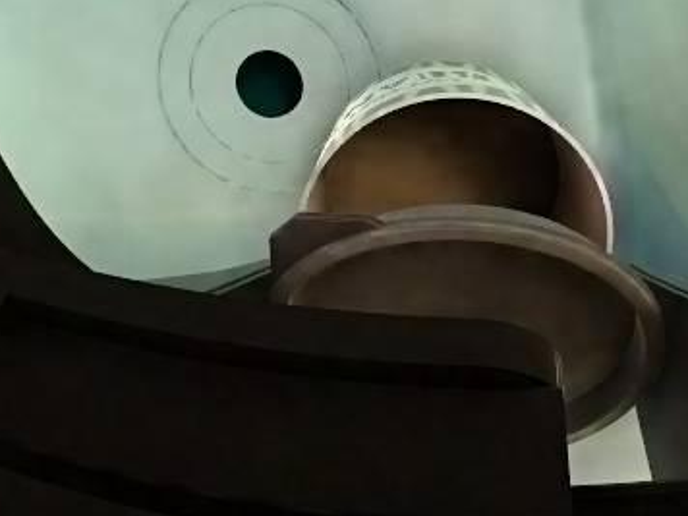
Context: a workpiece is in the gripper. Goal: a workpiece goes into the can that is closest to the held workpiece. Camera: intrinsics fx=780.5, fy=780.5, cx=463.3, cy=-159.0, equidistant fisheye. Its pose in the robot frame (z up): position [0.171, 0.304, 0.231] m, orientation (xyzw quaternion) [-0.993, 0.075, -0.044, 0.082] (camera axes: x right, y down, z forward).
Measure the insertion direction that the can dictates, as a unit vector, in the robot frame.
[0.00, 0.00, -1.00]

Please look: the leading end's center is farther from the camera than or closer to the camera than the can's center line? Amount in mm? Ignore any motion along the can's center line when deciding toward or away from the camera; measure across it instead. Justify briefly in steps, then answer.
Leading end at (463, 324), can at (456, 245)
Gap along the axis ≈ 20.9 mm
Pushed straight in, it lands at (455, 279)
Its miss has a component of 34.1 px farther from the camera
Scale that way ≈ 4.63 px/mm
Offset = 34.1 / 4.63 = 7.4 mm
Final answer: Farther, 7.4 mm

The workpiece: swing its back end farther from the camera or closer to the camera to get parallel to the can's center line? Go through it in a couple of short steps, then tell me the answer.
Leading end at (463, 324)
10 mm back along its center line: (460, 369)
If it were straight, that would be at (467, 350)
The difference has a component of 20.1 px farther from the camera
At about 5.21 px/mm, that's 20.1 / 5.21 = 3.9 mm
Its back end leans asin(3.9 / 10) = 23° that way, so its leading end points closer to the camera
Final answer: Closer

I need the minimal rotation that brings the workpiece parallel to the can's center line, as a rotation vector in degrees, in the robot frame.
[-23, 10, 0]

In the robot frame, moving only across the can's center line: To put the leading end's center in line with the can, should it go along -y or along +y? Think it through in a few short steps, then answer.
Move right ≈ 1.5 mm, along [1.00, 0.01, 0.00]
Move farther from the camera ≈ -7.4 mm, along [0.01, -1.00, 0.00]
y: 1.5 × 0.01 + -7.4 × -1.0 = 7.4 mm
Final answer: +y

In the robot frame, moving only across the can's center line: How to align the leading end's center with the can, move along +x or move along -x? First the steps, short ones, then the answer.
Move right ≈ 1.5 mm, along [1.00, 0.01, 0.00]
Move farther from the camera ≈ -7.4 mm, along [0.01, -1.00, 0.00]
x: 1.5 × 1.0 + -7.4 × 0.01 = 1.4 mm
Final answer: +x

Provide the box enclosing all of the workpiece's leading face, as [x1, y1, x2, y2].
[295, 202, 633, 413]

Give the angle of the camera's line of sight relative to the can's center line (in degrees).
20 degrees

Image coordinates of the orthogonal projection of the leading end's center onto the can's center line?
(464, 285)
